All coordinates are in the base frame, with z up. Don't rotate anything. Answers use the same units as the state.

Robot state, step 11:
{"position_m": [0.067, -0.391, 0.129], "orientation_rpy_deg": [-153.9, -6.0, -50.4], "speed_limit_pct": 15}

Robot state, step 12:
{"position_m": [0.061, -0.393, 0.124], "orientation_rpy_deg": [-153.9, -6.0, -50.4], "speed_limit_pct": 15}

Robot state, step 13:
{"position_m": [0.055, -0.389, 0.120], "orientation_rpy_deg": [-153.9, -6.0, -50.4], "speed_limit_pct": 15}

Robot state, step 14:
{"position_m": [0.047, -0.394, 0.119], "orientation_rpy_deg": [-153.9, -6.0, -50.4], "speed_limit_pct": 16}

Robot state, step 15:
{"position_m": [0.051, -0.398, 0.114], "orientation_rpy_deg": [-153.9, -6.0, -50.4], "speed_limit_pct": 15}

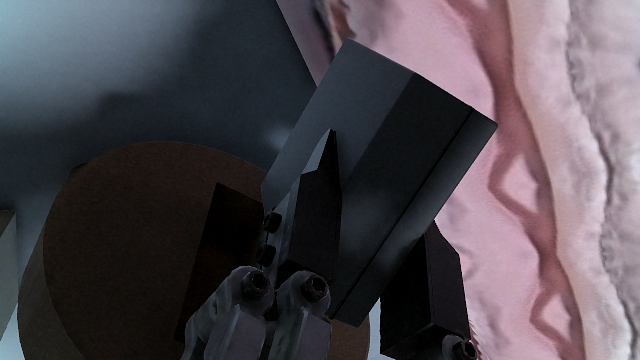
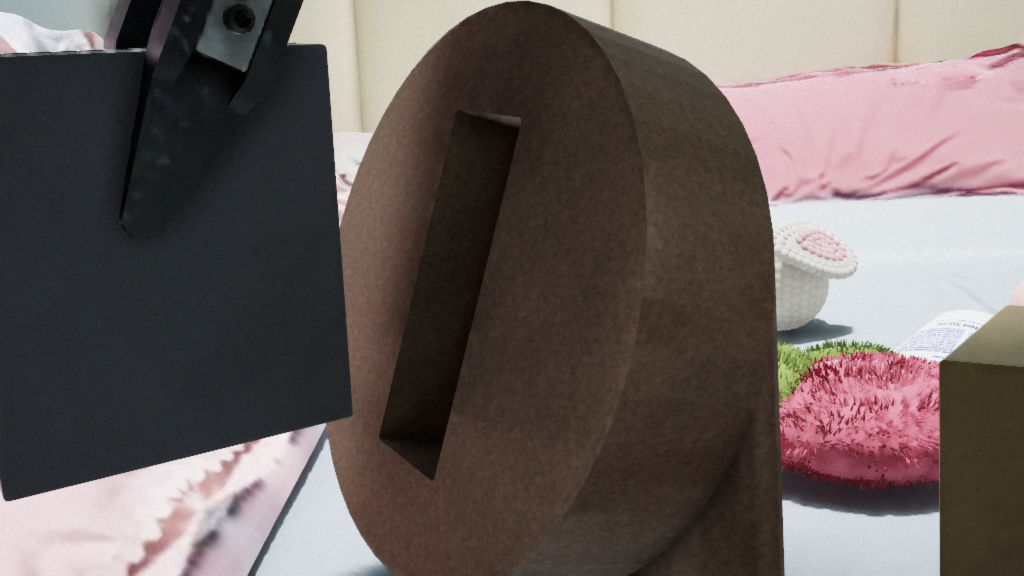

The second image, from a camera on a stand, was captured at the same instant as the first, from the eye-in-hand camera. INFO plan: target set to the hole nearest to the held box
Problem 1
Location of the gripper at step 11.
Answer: [0.067, -0.391, 0.129]

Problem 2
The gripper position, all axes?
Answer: [0.051, -0.398, 0.114]
